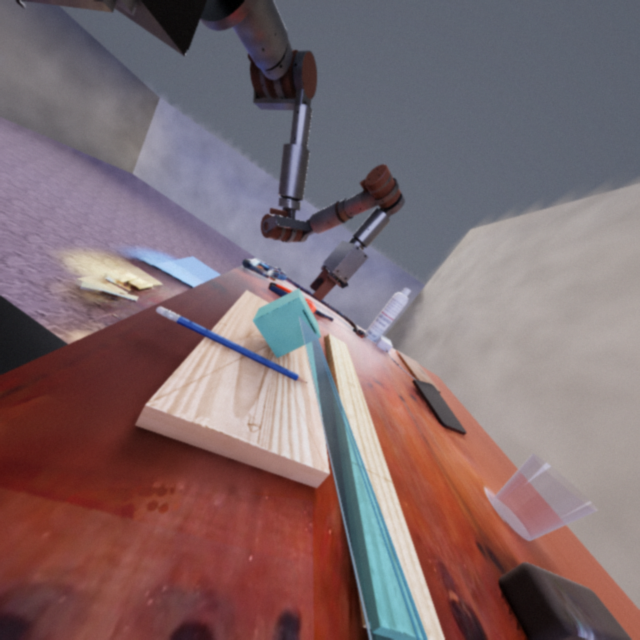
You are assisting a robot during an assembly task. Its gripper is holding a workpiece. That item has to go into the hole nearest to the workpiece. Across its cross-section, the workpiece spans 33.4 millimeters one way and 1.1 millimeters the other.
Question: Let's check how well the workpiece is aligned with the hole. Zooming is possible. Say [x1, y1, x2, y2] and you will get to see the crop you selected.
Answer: [270, 280, 370, 380]
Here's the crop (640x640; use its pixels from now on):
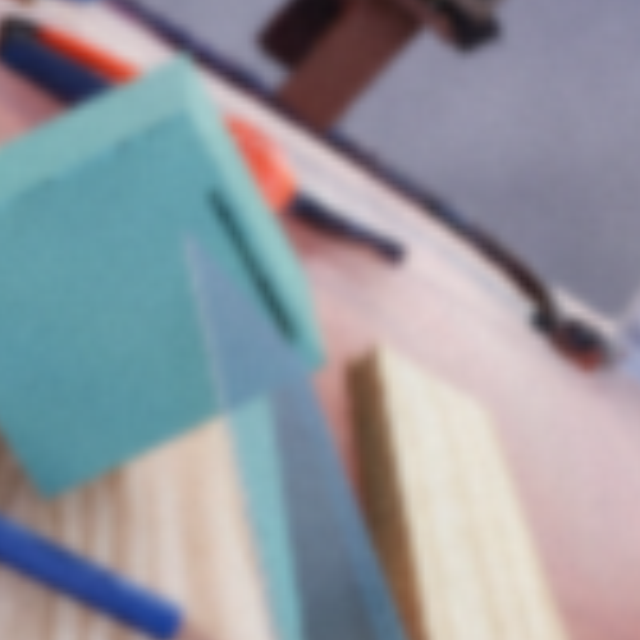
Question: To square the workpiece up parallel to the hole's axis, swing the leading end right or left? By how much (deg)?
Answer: Right, 4°
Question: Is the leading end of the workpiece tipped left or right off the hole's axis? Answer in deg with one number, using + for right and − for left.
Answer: -4
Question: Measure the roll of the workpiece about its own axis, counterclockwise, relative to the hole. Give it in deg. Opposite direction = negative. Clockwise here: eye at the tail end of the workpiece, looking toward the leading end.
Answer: 12
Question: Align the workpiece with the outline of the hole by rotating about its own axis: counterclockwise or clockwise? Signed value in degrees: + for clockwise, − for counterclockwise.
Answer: 12
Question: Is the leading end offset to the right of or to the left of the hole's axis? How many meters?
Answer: Left, 0.002 m
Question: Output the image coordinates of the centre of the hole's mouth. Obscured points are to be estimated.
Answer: [253, 267]
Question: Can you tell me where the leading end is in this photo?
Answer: [244, 298]
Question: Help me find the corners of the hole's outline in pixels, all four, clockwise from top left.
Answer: [205, 192], [214, 187], [298, 339], [289, 343]
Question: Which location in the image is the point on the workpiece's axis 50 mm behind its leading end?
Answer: [283, 428]
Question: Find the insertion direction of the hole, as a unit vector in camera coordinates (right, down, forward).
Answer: [-0.09, -0.36, 0.93]
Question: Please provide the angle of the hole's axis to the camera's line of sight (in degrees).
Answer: 22°
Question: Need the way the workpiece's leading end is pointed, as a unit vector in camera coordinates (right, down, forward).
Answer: [-0.16, -0.34, 0.93]
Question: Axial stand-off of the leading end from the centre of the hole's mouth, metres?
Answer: Can't tell exactly from this far: about 0.000 to 0.024 m. A closer look would help.
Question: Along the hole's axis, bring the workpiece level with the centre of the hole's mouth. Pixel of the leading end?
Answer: [241, 267]
